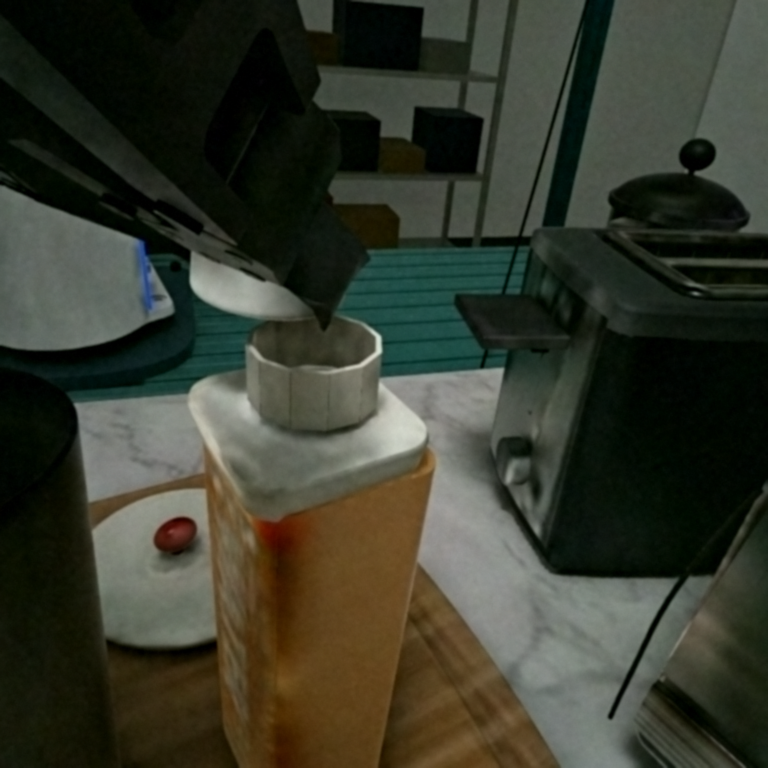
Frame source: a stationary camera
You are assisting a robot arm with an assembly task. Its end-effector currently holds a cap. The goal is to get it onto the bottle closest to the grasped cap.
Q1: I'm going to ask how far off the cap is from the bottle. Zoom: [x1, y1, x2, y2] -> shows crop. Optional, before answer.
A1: [80, 160, 430, 510]
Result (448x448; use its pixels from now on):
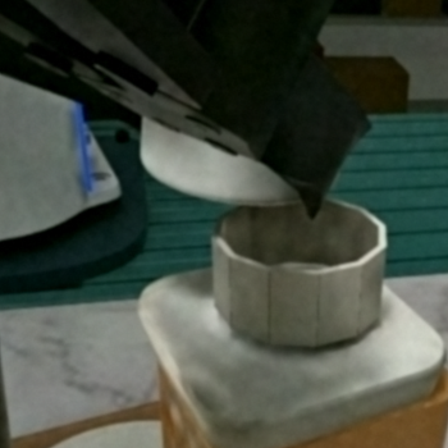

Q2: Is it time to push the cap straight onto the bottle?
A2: No. Tilt the cap's tail end 5° to the left, pivoting on its leading end. Shift the cap 12.6 mm to the right and 13.9 mm nearer to the camera. Then guide it straight on.

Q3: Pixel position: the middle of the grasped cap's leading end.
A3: [242, 167]

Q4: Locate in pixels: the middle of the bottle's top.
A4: [300, 230]

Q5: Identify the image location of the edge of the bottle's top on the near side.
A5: [303, 274]

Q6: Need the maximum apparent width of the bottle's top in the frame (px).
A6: 173

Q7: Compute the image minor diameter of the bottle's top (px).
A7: 78

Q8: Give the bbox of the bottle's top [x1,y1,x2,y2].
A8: [212, 195, 386, 273]

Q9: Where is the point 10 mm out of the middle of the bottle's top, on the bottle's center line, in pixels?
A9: [302, 187]

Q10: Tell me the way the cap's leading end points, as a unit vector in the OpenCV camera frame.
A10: [-0.16, 0.87, 0.47]

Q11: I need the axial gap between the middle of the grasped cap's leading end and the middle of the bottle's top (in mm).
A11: 8.2

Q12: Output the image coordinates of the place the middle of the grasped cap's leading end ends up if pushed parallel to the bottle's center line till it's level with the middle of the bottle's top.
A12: [242, 202]
